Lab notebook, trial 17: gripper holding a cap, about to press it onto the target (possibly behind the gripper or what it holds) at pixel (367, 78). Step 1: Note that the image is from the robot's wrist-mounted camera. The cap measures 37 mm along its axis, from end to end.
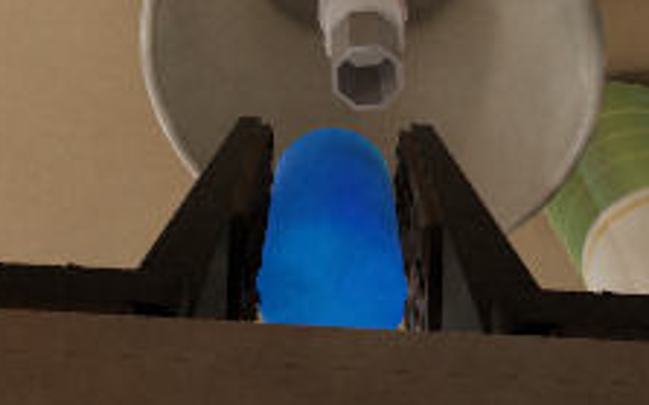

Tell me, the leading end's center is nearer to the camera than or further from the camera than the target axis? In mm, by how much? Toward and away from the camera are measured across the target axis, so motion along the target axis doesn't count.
Further, 2.8 mm

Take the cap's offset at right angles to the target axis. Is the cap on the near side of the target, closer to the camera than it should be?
No

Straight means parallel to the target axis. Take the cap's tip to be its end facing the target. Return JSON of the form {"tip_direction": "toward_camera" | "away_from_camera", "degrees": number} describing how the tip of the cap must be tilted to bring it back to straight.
{"tip_direction": "toward_camera", "degrees": 11}

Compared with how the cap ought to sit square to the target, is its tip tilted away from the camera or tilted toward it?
Away from the camera

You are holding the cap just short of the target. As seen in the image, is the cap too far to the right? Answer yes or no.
No
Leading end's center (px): (332, 184)
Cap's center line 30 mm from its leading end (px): (331, 270)
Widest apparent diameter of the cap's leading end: 118 px
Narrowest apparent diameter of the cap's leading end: 113 px
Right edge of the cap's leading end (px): (391, 183)
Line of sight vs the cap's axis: 26 degrees
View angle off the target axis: 30 degrees
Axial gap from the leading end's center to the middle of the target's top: 36.2 mm
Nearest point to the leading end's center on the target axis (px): (375, 172)
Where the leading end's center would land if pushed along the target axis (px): (332, 89)
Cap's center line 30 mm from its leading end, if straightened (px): (332, 302)
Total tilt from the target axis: 11 degrees
